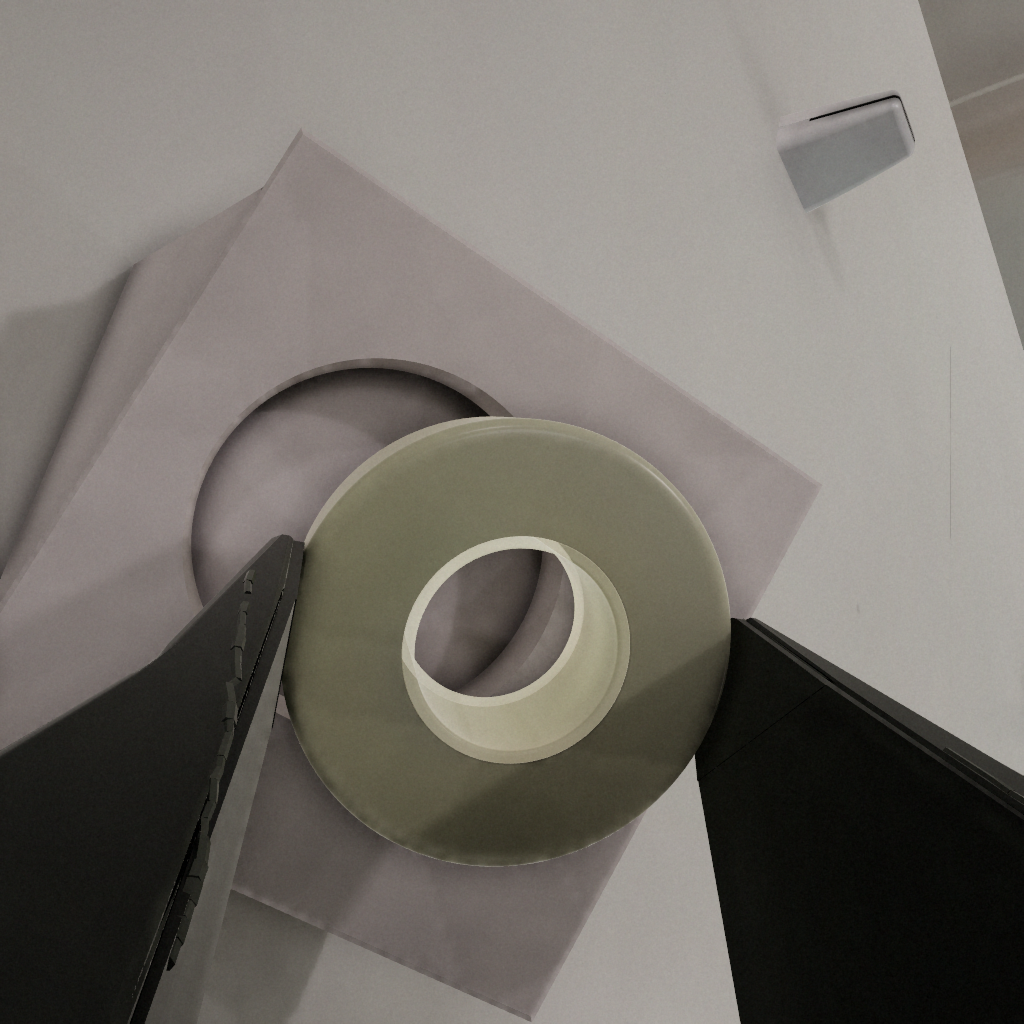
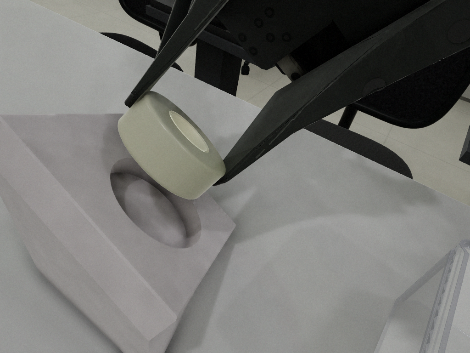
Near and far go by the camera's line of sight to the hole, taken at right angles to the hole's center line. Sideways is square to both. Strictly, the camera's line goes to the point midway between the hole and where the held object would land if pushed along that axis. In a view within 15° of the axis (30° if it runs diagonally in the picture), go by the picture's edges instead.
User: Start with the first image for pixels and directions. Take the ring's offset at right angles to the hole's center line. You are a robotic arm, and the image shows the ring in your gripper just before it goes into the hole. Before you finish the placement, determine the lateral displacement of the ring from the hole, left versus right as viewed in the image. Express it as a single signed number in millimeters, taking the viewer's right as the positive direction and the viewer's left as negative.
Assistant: +11.2 mm
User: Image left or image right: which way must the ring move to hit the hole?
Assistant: Image left
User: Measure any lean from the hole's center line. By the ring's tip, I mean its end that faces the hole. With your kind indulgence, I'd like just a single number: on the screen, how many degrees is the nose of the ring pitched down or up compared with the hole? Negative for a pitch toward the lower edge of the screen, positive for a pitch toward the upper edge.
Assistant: +4°
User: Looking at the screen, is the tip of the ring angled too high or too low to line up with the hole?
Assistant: Too high
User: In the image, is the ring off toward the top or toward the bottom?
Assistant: Bottom
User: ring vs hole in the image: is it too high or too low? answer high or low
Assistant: low
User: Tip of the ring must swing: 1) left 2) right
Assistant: 1
